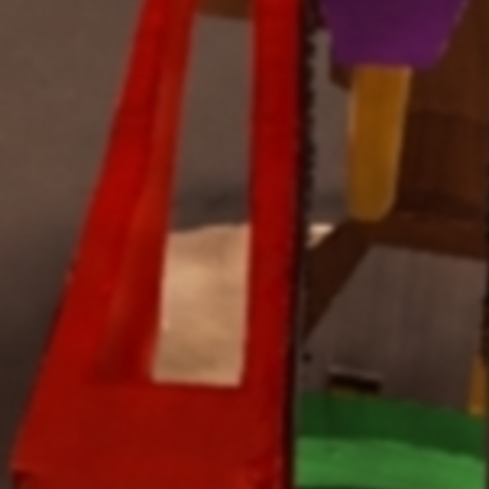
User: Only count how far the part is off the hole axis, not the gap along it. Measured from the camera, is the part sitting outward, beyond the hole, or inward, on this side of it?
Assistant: Outward
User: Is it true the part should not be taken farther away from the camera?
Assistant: Yes
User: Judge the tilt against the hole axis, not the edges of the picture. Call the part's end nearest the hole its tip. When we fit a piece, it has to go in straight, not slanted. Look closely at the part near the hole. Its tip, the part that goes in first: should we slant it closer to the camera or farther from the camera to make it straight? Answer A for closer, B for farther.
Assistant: A
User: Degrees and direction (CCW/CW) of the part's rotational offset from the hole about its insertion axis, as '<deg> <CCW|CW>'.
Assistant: 7 CCW
